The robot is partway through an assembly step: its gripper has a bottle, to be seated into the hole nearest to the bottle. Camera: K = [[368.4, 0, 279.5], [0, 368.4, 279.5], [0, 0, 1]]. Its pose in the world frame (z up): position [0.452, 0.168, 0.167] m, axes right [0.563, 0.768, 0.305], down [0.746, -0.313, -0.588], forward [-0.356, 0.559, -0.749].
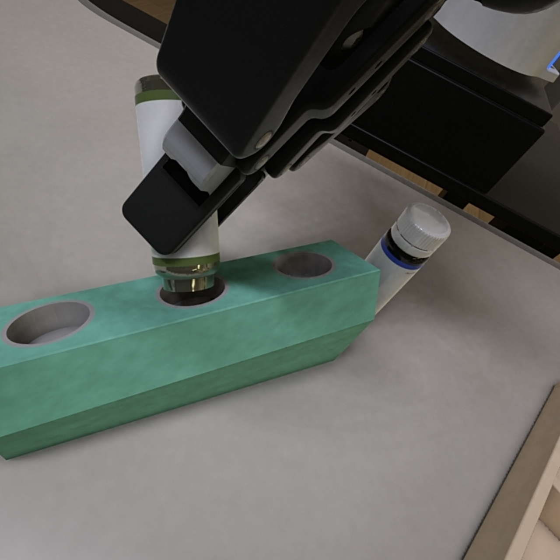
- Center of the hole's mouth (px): [192, 289]
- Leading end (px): [189, 285]
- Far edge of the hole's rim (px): [190, 274]
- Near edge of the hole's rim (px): [195, 305]
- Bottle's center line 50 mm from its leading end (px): [176, 143]
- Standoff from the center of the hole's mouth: 3.7 mm
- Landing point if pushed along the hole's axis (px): [190, 294]
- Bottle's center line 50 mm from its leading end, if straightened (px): [168, 144]
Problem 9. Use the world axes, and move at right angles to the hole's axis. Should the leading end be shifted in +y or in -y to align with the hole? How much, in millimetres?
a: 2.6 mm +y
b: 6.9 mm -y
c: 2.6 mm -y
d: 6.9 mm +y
a
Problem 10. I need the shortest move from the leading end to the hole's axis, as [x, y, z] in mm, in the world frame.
[-2.7, 2.6, -1.5]
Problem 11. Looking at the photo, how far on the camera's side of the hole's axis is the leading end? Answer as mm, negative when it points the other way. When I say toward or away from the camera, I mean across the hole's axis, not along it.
3.9
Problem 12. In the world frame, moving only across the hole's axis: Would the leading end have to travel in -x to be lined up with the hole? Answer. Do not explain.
Yes
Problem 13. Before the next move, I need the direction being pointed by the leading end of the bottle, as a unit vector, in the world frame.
[0.67, -0.16, -0.73]
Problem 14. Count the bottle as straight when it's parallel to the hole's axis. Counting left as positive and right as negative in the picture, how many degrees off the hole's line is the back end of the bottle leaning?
-3°
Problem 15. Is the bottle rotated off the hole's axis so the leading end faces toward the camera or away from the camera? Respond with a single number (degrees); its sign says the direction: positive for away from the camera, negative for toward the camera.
-15
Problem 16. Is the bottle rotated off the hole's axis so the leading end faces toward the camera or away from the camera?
Toward
